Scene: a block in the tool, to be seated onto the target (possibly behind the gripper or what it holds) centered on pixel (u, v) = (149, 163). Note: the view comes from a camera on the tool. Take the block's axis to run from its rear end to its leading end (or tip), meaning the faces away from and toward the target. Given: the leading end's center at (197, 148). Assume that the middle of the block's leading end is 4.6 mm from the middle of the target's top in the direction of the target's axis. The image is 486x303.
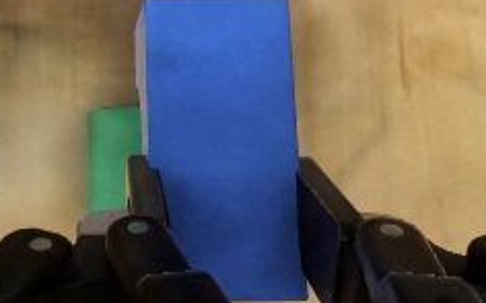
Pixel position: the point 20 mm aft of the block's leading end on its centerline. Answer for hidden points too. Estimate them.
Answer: (210, 145)

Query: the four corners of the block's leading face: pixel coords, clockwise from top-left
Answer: (134, 29), (251, 27), (265, 275), (141, 277)

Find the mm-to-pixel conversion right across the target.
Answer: 3.2

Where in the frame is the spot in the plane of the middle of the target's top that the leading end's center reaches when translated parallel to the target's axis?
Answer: (194, 149)

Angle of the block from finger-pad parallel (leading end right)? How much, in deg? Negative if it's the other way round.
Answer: 0

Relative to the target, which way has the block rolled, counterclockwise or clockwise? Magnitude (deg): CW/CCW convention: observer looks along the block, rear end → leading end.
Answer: 1 degree counterclockwise

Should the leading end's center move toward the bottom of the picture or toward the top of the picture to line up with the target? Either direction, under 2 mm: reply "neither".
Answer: Down

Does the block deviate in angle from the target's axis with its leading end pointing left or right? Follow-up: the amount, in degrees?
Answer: 4 degrees right

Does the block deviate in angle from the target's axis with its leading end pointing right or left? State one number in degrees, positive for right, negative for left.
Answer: 4

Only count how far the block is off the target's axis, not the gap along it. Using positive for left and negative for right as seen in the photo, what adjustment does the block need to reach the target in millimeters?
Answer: +14.2 mm

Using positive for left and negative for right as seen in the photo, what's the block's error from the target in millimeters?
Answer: -14.2 mm
